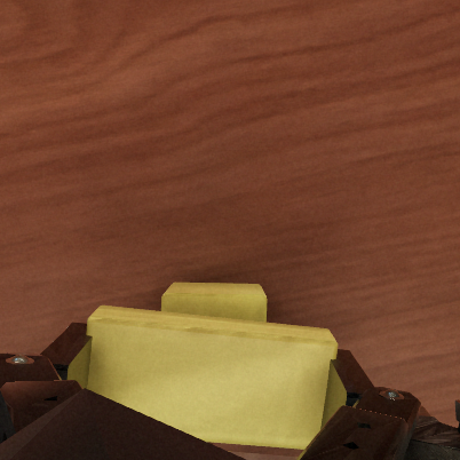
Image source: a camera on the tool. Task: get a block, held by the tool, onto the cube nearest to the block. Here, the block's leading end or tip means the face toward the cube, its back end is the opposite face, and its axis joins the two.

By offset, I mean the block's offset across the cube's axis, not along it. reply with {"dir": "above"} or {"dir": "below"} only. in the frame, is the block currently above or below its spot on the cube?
{"dir": "below"}

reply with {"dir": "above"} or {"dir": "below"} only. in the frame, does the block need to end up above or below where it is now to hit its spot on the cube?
{"dir": "above"}

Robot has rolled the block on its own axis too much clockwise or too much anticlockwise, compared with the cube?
clockwise

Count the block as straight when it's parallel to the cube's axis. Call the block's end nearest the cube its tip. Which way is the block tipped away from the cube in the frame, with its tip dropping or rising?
rising

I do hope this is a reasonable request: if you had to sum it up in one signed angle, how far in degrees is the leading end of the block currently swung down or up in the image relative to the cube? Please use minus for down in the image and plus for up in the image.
+4°
